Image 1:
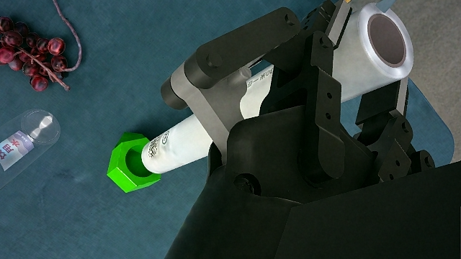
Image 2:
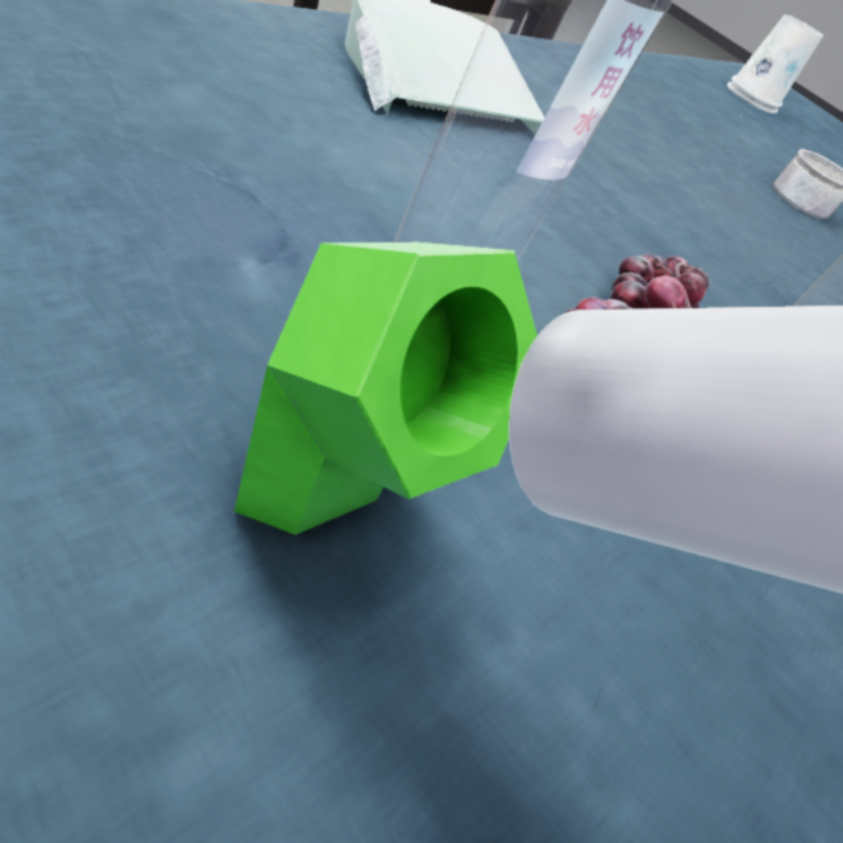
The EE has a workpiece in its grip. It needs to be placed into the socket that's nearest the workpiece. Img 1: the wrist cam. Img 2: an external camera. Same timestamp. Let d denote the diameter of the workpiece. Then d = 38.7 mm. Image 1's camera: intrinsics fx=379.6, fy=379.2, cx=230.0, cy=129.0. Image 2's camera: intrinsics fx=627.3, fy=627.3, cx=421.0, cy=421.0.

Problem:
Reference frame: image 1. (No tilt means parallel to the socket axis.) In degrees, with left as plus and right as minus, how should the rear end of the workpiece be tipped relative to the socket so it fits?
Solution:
-4°
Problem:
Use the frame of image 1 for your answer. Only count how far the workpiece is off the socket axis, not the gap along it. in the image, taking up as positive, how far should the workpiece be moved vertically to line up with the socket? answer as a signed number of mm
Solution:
+4.2 mm
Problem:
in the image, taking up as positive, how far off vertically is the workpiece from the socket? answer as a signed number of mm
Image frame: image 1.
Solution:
-4.2 mm
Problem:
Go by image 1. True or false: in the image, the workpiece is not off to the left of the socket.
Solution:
True
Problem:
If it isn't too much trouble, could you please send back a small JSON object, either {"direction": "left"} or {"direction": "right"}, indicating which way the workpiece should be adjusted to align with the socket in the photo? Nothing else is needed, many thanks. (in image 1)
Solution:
{"direction": "left"}
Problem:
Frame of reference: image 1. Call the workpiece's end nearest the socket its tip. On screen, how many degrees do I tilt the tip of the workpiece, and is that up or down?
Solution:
8°, down
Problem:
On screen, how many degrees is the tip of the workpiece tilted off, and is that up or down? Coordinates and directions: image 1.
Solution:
8°, up
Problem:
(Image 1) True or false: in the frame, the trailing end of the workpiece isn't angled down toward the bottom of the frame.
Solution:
False
